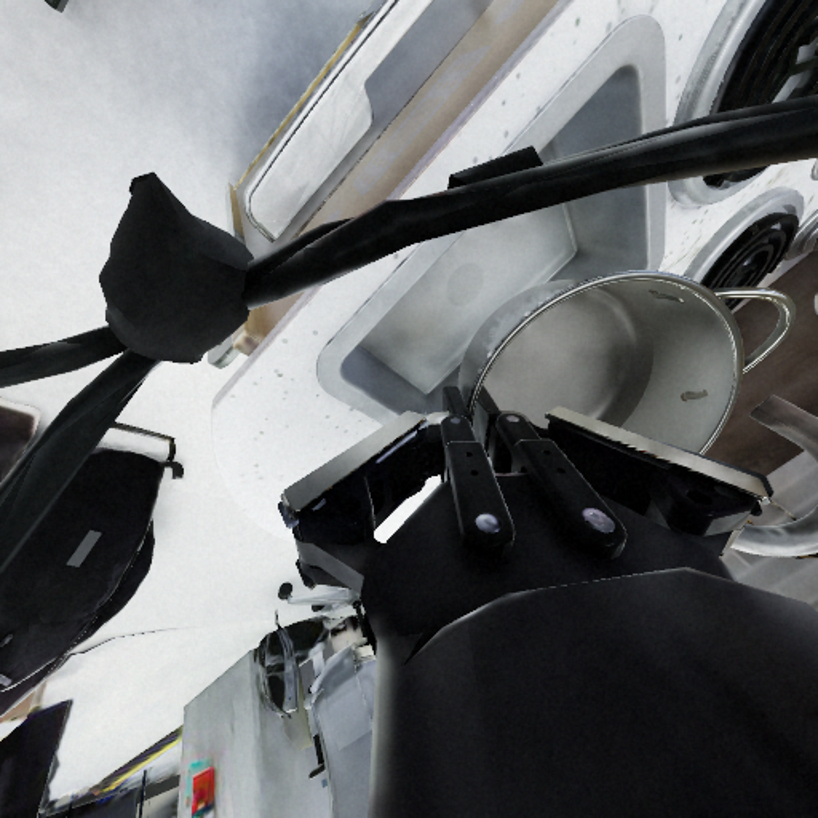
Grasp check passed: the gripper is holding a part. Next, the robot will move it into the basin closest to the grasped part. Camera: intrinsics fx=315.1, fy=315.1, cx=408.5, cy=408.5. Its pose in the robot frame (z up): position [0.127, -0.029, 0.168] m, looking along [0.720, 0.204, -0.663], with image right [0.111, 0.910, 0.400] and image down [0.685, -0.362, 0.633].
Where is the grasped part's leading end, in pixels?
(544, 376)
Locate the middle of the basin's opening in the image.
(513, 317)
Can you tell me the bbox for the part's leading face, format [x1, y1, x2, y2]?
[465, 291, 624, 443]
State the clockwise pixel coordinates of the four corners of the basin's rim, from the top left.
(640, 43), (651, 274), (452, 448), (330, 373)
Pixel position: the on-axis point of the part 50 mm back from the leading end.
(586, 410)
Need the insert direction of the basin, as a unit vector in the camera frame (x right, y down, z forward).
[-0.40, -0.63, 0.66]
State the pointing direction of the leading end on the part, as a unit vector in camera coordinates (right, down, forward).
[-0.05, -0.44, 0.89]
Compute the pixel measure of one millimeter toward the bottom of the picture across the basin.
1.5
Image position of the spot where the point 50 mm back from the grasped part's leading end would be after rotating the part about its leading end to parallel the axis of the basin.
(607, 427)
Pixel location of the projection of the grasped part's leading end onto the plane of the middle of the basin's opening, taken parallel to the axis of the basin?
(498, 338)
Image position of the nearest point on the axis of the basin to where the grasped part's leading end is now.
(564, 352)
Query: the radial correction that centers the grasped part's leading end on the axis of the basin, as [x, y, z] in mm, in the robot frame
[-13.8, 11.9, 0.0]
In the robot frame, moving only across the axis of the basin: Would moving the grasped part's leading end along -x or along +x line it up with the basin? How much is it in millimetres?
-x, 13.8 mm
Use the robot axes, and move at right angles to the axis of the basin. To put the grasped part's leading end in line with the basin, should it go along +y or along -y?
+y
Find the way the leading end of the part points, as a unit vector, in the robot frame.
[0.34, 0.30, -0.89]
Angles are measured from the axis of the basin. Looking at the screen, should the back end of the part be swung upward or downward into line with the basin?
downward
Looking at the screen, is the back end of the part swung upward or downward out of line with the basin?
upward
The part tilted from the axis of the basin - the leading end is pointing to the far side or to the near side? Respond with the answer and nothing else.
Far side
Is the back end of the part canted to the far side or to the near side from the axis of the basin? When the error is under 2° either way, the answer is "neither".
Near side
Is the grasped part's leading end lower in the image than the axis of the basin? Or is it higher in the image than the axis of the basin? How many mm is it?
Lower, 18.2 mm
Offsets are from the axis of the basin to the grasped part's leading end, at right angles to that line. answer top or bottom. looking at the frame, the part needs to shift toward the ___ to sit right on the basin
top
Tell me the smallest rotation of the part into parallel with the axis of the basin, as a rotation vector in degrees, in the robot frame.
[-18, 20, 0]
